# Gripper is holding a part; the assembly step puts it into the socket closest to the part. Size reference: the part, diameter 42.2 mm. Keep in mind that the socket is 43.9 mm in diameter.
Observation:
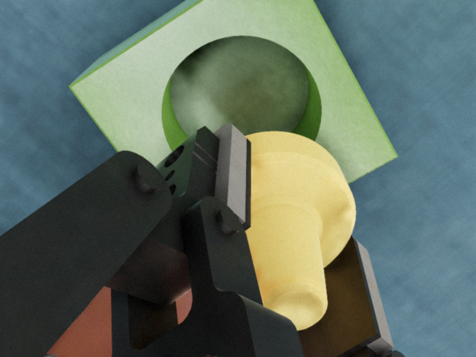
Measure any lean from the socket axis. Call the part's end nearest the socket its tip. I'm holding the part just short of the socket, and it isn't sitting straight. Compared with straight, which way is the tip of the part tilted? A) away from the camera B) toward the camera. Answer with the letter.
B
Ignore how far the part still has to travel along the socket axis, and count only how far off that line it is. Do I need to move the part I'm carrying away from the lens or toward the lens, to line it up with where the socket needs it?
I need to move it toward the lens.
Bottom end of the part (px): (269, 197)
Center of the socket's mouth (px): (241, 116)
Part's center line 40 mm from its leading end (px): (286, 298)
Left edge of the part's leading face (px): (195, 208)
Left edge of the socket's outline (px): (162, 128)
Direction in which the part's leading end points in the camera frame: [-0.04, -0.52, 0.85]
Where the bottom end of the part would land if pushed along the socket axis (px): (267, 187)
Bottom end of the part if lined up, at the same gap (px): (242, 124)
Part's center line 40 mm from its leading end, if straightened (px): (283, 275)
